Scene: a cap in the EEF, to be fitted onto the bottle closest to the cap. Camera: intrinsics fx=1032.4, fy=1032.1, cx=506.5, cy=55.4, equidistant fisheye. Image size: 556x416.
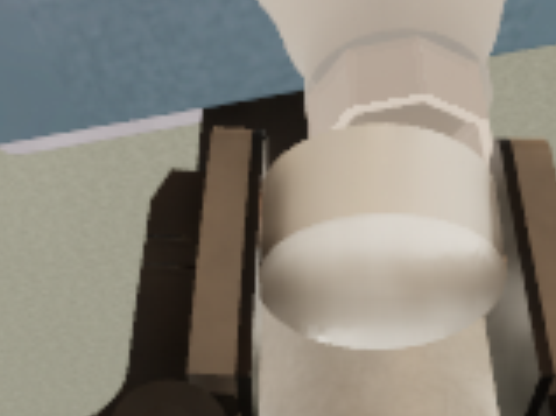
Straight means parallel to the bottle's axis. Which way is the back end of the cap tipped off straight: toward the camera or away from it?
The back end is tipped away from the camera.
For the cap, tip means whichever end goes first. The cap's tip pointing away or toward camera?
toward
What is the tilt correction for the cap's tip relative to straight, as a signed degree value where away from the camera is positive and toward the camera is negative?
+3°
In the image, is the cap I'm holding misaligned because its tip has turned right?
Yes
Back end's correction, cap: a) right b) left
a
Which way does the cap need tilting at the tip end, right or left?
Left
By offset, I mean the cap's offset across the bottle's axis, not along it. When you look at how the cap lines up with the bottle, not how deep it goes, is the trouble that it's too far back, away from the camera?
Yes
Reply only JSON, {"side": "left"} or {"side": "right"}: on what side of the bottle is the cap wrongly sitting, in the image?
{"side": "left"}
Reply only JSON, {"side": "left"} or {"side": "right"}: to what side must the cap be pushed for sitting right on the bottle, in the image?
{"side": "right"}
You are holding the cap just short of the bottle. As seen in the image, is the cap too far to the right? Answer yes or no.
No
